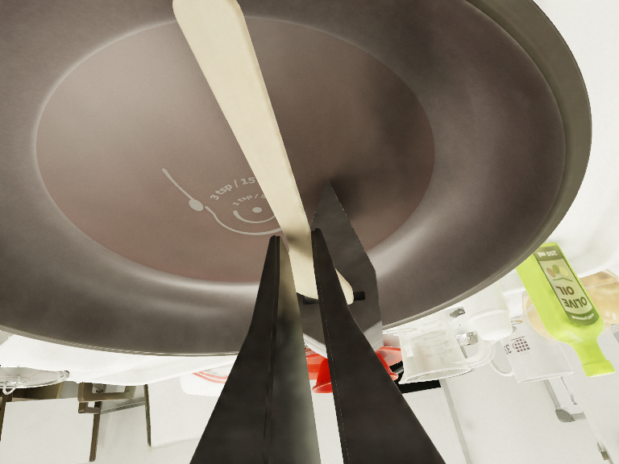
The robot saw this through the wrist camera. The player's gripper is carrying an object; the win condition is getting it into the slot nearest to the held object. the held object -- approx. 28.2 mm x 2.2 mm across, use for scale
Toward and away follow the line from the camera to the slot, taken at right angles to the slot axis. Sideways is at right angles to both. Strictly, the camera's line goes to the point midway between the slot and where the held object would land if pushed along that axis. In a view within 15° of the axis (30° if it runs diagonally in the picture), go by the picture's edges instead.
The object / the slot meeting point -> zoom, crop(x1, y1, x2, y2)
crop(240, 180, 430, 370)
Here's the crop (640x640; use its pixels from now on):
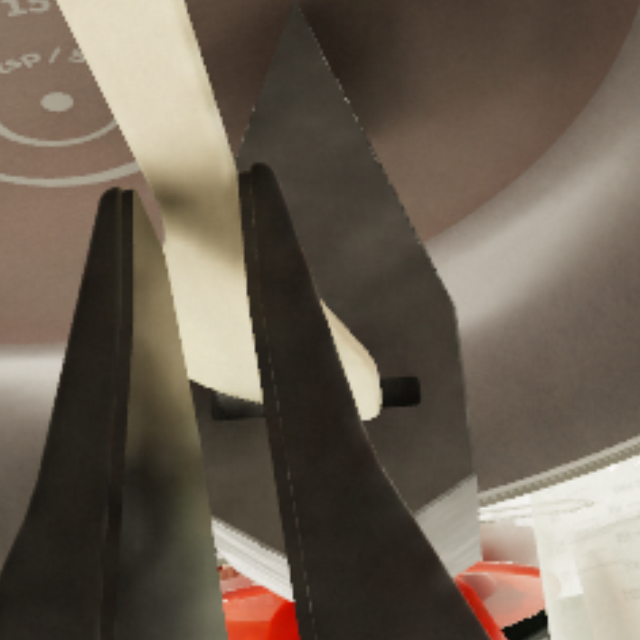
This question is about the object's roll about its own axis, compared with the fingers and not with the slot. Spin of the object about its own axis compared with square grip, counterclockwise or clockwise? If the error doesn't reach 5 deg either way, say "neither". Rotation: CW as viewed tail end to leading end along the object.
clockwise
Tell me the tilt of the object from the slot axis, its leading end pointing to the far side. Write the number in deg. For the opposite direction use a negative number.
2.4
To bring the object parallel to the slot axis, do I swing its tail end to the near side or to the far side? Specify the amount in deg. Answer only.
2.4 deg to the far side
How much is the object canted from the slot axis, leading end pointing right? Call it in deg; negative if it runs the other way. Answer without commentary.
-1.2
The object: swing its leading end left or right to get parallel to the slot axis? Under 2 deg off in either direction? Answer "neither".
neither
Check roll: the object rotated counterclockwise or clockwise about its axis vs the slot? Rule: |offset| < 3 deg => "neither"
clockwise
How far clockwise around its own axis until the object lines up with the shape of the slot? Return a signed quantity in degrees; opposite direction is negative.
-17.4
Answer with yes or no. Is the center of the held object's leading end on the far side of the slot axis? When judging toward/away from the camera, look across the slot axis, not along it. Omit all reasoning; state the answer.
no
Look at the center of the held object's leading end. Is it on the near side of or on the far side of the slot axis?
near side
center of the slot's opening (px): (314, 398)
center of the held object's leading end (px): (282, 401)
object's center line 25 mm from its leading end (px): (255, 334)
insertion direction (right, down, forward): [0.20, 0.51, 0.84]
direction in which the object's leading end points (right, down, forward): [0.16, 0.48, 0.86]
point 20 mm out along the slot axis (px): (292, 345)
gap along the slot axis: 9 mm
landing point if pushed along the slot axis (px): (292, 421)
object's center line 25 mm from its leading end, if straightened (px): (248, 329)
